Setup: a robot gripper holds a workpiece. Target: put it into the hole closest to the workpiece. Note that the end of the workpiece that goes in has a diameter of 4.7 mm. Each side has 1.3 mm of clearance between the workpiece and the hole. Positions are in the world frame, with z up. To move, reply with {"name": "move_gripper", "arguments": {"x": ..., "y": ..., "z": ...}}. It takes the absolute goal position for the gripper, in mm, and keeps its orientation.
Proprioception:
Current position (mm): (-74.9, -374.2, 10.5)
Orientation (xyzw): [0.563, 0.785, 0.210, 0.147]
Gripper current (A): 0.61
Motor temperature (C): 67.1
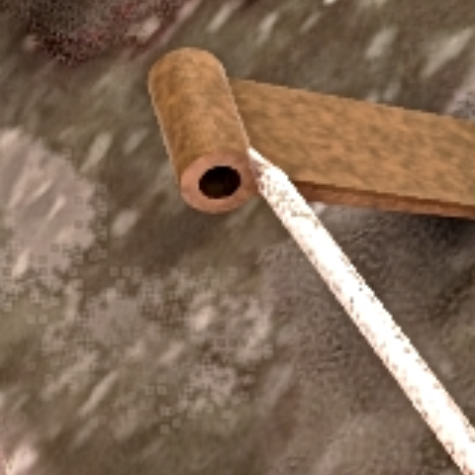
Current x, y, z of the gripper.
(-74.9, -374.2, 10.5)
